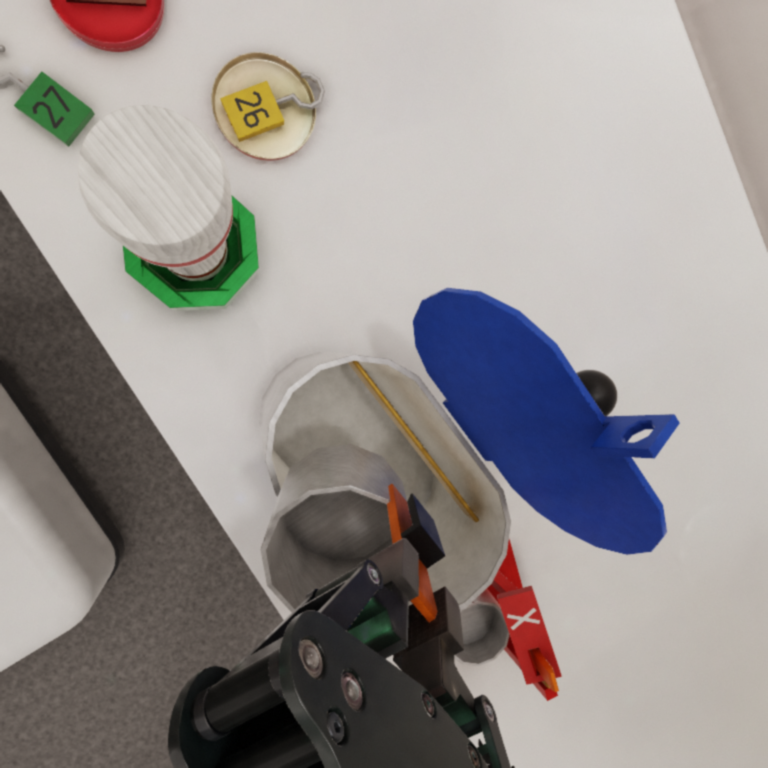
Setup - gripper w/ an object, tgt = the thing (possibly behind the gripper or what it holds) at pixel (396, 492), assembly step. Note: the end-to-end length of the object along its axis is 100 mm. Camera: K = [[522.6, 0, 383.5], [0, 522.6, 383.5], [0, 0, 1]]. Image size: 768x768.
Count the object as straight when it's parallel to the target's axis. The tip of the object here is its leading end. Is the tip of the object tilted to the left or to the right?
The tip is tilted to the right.
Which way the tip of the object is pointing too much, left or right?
It points too much to the right.
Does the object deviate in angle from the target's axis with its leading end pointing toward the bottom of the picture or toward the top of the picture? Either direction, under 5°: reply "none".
Up
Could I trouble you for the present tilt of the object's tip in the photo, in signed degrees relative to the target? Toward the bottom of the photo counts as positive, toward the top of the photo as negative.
-8°
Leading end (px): (342, 504)
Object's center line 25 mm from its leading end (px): (341, 530)
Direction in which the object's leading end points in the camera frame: [-0.06, -0.22, 0.97]
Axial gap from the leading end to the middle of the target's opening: 12.1 mm
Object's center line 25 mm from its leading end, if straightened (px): (352, 522)
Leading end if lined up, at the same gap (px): (403, 499)
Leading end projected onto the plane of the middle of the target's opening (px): (337, 497)
